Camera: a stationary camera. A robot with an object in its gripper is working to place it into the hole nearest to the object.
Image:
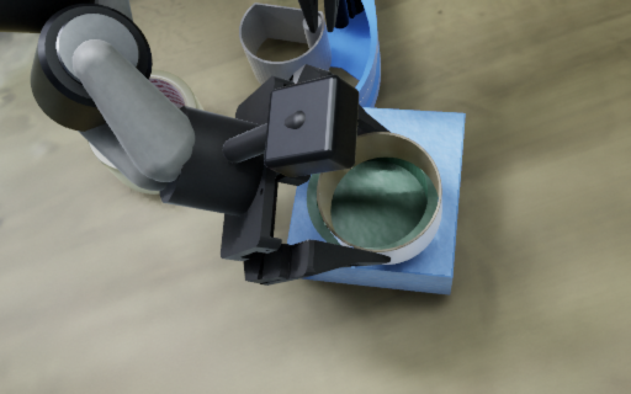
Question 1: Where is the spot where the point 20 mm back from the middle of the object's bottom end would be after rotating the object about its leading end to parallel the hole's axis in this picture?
[382, 198]
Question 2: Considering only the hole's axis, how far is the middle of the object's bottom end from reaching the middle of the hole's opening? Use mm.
5.9 mm
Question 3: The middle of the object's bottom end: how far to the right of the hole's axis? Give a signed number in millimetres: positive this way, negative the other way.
7.4
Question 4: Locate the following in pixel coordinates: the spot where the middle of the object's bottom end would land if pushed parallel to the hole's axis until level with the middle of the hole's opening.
[384, 211]
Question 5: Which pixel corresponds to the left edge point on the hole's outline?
[316, 203]
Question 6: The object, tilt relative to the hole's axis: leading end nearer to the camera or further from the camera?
Further
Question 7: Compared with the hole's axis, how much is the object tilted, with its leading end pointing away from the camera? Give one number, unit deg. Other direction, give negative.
7
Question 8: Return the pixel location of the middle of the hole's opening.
[371, 194]
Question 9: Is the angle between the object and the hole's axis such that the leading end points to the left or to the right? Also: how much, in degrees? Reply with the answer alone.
3° right
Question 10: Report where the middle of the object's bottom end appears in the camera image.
[384, 208]
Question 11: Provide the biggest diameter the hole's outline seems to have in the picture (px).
112
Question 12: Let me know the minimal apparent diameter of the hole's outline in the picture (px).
102
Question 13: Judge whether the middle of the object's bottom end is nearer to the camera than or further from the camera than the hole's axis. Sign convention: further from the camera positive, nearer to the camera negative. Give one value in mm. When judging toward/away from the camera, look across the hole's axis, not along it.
-14.9
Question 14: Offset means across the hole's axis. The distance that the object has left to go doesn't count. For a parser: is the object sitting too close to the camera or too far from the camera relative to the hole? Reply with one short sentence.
It is too close to the camera.
